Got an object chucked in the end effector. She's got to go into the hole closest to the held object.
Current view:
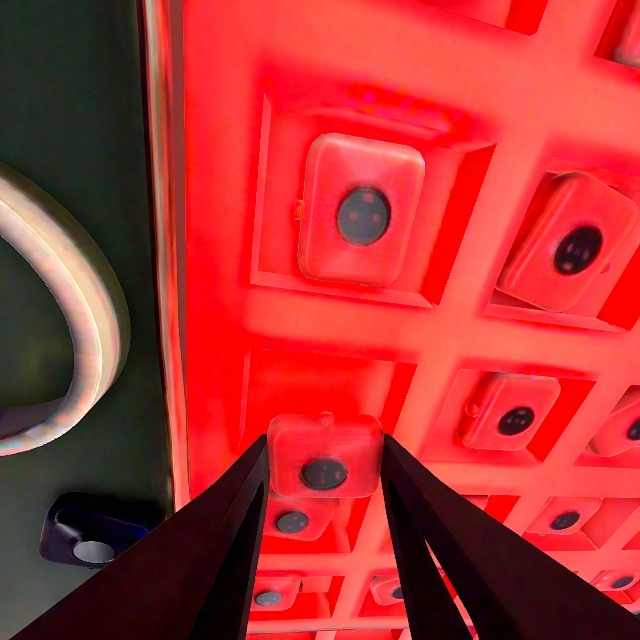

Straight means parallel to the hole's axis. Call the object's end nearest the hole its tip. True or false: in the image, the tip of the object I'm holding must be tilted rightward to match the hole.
False

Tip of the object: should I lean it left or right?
Left.

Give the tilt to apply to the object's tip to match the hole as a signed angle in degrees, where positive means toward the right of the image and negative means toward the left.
-5°

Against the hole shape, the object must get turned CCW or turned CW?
CW

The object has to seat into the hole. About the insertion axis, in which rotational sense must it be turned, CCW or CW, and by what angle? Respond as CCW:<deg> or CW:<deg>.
CW:9

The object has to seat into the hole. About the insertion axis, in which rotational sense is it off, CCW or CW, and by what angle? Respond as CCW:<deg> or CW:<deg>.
CCW:9

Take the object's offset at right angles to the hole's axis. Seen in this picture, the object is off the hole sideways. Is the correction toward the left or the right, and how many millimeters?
Toward the right, 1.6 mm

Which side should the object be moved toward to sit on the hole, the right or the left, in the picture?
right

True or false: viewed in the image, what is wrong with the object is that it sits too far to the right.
False

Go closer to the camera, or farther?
Closer.

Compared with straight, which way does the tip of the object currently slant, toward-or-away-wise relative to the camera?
Away from the camera

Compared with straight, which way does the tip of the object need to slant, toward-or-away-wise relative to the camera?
Toward the camera
